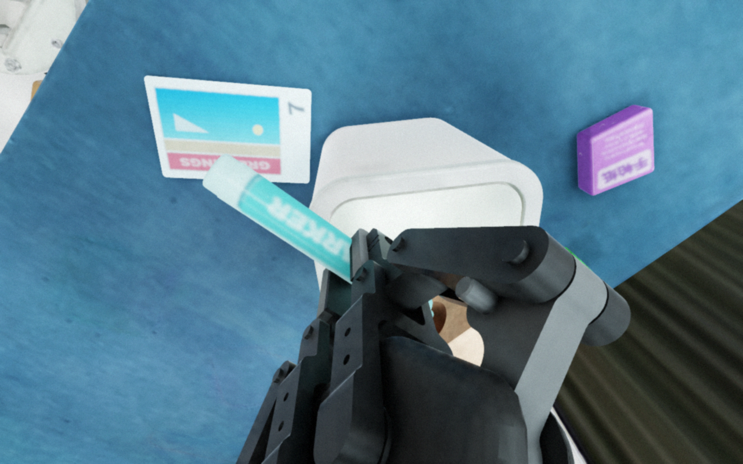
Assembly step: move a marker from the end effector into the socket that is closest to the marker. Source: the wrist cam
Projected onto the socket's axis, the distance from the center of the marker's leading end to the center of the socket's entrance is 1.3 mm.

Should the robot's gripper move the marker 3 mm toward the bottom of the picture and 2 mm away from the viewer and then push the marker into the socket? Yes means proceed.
No. Tilt the marker's tail end 5 degrees toward the viewer, pivoting on its leading end. Then make that move, and slide it straight in.
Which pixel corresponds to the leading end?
(432,316)
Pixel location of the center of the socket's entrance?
(429,321)
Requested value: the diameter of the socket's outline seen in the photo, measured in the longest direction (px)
45 px
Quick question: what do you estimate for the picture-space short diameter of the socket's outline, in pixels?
28 px
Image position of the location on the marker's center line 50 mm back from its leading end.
(350,260)
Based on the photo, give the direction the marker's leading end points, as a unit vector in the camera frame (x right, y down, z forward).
[0.78, 0.56, 0.28]
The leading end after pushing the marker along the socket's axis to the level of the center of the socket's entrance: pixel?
(434,317)
